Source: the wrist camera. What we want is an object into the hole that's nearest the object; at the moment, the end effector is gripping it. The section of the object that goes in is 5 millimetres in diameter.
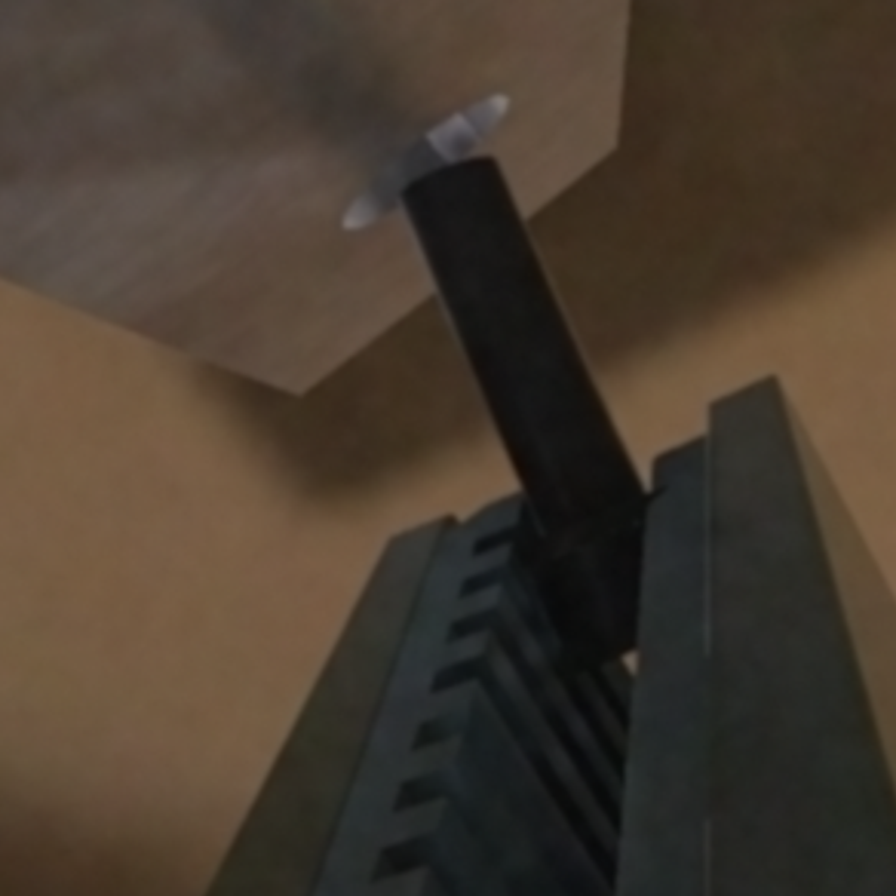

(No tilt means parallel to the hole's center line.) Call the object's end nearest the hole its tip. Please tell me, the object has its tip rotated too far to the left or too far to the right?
Too far to the right.

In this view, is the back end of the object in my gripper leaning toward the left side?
Yes

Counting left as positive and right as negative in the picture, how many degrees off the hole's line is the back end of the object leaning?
16°

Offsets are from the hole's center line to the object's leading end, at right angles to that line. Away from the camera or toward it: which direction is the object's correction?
Away from the camera.

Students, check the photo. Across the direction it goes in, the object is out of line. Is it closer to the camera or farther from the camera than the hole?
Closer

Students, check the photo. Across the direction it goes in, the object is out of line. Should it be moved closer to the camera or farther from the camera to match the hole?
Farther

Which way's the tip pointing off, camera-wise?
Away from the camera.

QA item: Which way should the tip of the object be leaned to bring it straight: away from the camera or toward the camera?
The tip should be leaned 4° toward the camera.

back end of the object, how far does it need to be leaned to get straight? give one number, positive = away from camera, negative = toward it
+4°
